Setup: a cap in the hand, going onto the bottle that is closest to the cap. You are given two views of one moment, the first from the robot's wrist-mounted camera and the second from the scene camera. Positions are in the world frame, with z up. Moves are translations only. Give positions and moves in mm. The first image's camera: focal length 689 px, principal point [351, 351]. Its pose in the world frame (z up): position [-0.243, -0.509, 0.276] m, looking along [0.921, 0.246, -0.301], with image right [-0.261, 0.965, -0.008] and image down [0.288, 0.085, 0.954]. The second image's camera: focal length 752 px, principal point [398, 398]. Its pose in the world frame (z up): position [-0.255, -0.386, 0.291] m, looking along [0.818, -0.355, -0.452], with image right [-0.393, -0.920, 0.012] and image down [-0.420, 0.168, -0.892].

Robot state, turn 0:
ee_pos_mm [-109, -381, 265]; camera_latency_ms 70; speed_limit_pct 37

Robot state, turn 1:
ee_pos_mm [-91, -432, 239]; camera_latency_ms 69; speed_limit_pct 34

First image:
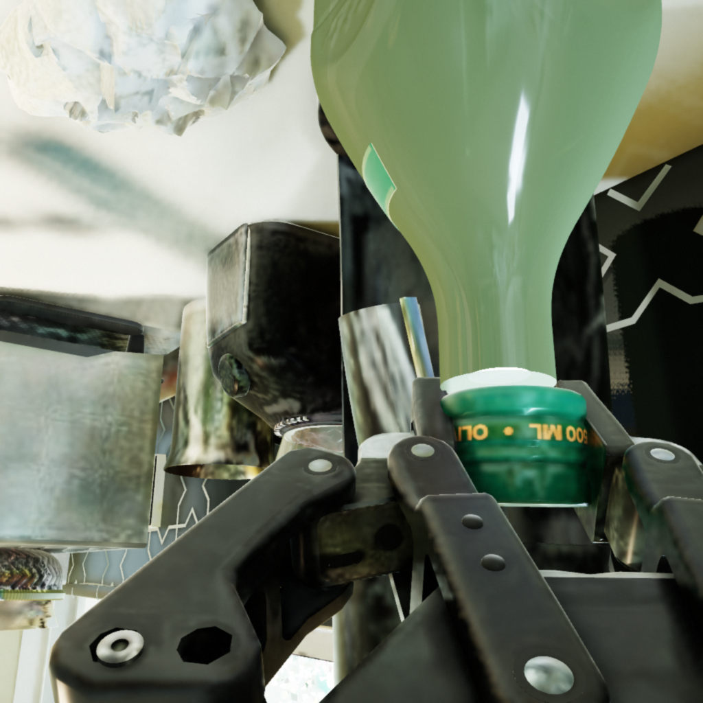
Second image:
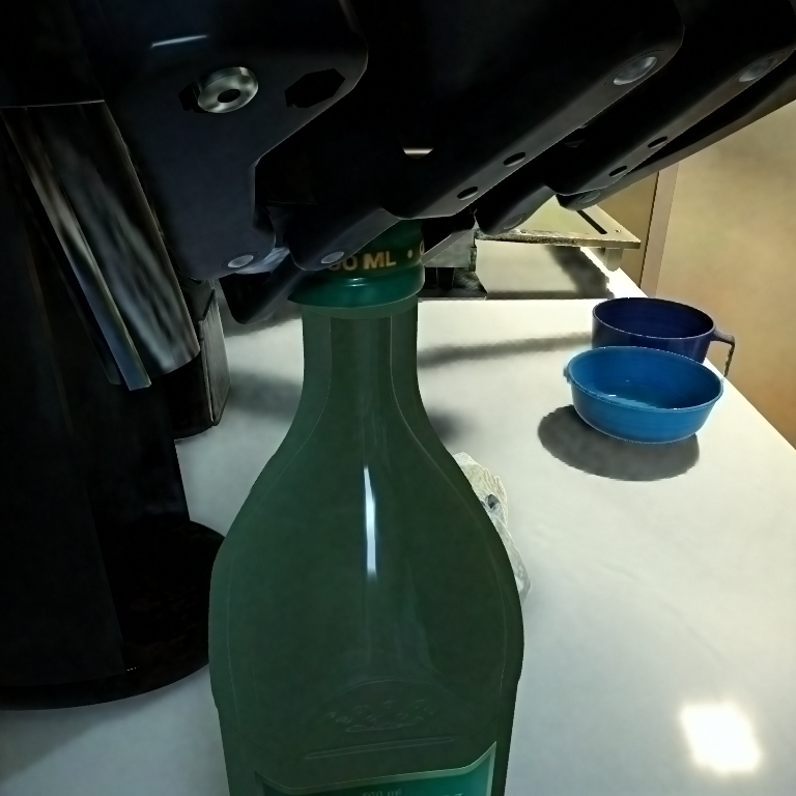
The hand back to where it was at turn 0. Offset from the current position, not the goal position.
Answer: [-18, 51, 26]

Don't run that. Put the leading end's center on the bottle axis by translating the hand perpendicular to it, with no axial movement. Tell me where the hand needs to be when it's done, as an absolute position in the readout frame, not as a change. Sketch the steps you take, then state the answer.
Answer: Now at [-91, -432, 239]
Move by [1, -2, 0]
x: -91 + 1 = -90
y: -432 - 2 = -434
z: 239 + 0 = 239
=> [-90, -434, 239]
